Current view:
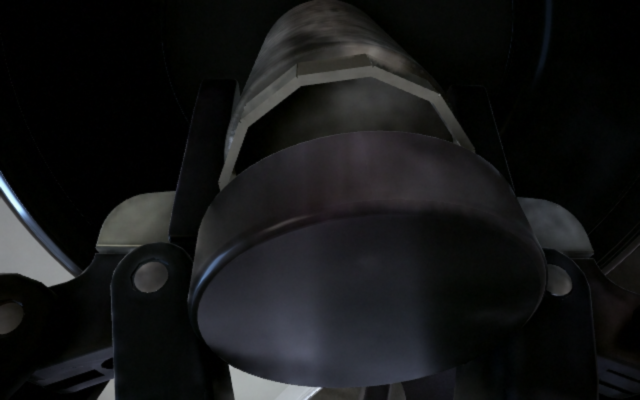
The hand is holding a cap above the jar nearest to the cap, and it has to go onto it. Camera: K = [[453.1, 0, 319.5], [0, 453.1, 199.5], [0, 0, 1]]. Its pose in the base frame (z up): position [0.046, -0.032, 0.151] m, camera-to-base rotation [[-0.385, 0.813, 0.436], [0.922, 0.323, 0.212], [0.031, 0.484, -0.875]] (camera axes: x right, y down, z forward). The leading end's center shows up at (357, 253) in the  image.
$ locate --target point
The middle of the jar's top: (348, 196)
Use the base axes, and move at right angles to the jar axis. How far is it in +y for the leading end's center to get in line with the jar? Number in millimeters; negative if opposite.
-2.9
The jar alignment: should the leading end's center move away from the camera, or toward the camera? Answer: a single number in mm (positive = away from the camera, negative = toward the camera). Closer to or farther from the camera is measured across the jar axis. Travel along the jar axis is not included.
-5.6
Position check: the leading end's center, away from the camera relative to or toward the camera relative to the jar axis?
Away
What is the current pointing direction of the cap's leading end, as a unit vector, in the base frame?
[-0.27, -0.14, -0.95]
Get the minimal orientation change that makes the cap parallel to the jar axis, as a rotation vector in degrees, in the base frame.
[8, -16, 0]
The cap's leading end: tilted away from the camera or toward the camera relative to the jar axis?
Toward
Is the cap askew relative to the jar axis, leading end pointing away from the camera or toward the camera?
Toward
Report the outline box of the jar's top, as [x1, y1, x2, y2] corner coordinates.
[220, 66, 475, 294]
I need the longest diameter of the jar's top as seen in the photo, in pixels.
256
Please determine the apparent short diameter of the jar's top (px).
225
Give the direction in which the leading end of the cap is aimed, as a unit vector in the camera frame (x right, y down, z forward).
[-0.06, -0.73, 0.68]
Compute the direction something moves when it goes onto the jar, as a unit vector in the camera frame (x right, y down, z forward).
[-0.03, -0.48, 0.87]
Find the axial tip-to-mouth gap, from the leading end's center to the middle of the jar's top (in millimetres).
7.0
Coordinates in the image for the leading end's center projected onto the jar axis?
(353, 220)
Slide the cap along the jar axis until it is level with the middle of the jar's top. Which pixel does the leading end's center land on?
(352, 227)
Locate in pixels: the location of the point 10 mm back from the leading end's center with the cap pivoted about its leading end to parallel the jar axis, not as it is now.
(365, 300)
